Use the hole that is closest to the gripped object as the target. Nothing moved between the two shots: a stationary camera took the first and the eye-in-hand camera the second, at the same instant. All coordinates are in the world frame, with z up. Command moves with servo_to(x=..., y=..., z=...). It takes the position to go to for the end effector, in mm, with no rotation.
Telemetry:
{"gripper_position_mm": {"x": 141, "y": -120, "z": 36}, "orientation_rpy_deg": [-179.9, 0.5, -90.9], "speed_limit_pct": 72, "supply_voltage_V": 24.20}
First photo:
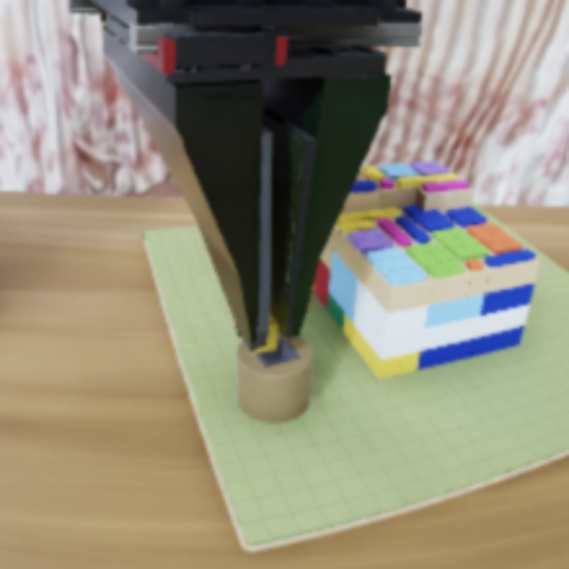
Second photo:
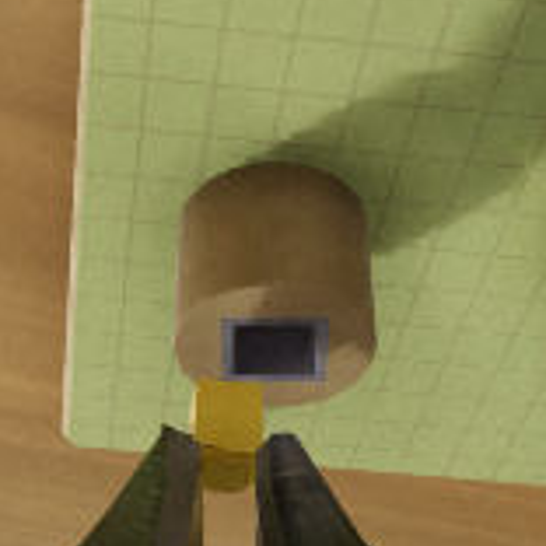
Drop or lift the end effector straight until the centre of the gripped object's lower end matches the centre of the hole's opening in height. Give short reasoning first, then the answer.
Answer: Now at {"x": 141, "y": -120, "z": 36}
Move by {"x": 0, "y": 0, "z": -6}
x: 141 + 0 = 141
y: -120 + 0 = -120
z: 36 - 6 = 30
Answer: servo_to(x=141, y=-120, z=30)
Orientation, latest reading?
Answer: [-179.9, 0.5, -90.9]
